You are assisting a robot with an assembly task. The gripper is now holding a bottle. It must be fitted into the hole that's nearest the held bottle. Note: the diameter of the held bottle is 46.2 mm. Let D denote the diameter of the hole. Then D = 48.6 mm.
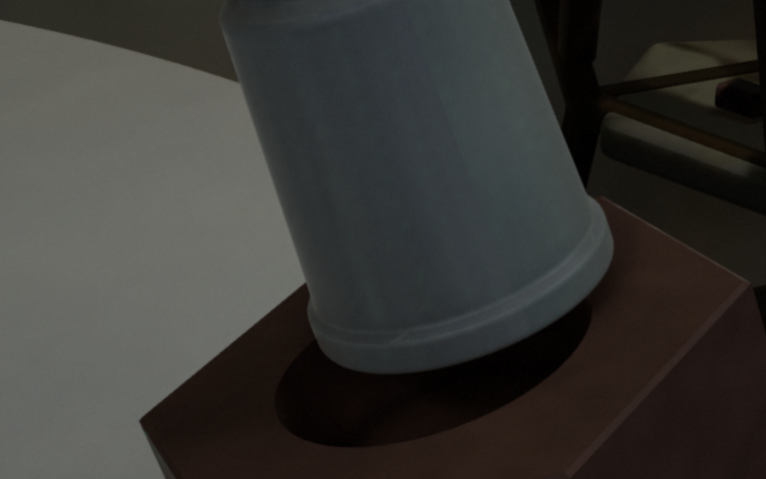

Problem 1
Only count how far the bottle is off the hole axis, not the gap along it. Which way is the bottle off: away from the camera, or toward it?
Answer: away

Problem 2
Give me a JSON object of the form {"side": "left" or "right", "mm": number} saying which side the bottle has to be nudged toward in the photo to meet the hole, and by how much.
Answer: {"side": "left", "mm": 7.7}

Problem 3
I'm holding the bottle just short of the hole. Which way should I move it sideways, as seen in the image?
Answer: Left.
